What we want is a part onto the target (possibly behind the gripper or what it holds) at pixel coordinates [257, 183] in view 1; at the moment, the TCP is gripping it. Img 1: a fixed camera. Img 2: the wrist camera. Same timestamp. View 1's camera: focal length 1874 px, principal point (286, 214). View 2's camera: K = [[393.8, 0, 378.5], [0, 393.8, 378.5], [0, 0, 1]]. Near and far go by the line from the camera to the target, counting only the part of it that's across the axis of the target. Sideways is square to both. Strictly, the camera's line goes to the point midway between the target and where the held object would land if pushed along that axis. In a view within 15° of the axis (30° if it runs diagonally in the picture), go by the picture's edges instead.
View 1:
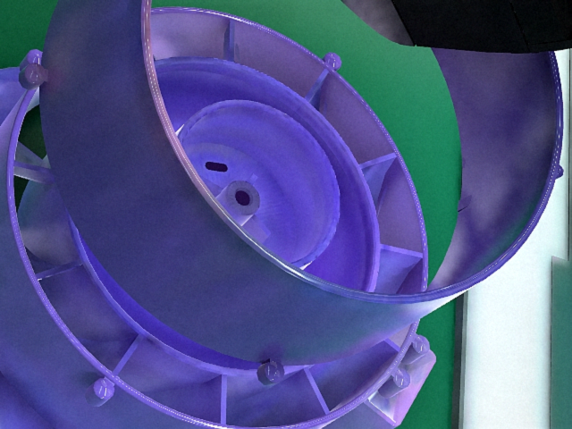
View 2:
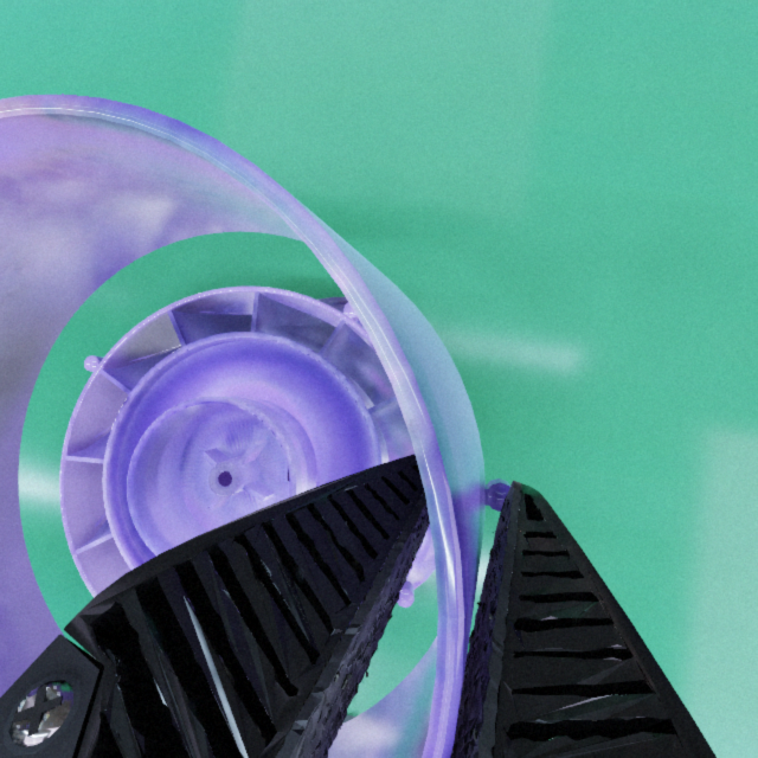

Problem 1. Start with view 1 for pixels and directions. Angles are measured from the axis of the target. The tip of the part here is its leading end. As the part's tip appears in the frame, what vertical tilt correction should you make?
Tip tilted down
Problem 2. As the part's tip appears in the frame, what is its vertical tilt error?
Tip tilted up
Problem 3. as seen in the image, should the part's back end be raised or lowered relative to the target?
it should be raised.
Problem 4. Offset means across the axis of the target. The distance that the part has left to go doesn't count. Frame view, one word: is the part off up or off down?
up
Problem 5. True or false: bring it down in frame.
True
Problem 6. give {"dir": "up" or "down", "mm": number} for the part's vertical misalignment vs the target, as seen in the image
{"dir": "up", "mm": 9.4}
